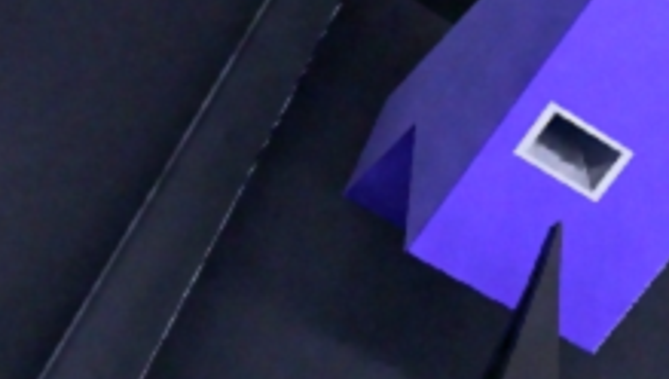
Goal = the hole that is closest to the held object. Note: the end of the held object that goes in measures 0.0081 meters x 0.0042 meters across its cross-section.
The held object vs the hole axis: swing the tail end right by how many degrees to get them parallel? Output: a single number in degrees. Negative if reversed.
13
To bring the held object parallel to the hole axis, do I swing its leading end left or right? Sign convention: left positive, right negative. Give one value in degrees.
13
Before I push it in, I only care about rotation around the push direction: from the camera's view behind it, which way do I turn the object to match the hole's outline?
Counterclockwise
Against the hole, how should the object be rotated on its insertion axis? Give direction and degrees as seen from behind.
Anticlockwise 13°
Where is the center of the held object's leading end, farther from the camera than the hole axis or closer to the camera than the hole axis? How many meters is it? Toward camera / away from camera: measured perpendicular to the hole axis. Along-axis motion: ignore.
farther, 0.002 m
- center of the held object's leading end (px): (556, 225)
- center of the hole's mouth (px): (574, 152)
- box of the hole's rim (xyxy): [525, 111, 622, 192]
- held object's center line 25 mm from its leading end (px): (523, 363)
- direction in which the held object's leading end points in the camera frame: [0.10, -0.42, 0.90]
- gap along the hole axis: 0.015 m
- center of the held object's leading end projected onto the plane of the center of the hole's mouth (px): (546, 171)
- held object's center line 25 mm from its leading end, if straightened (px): (578, 350)
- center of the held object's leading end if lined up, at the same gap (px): (587, 205)
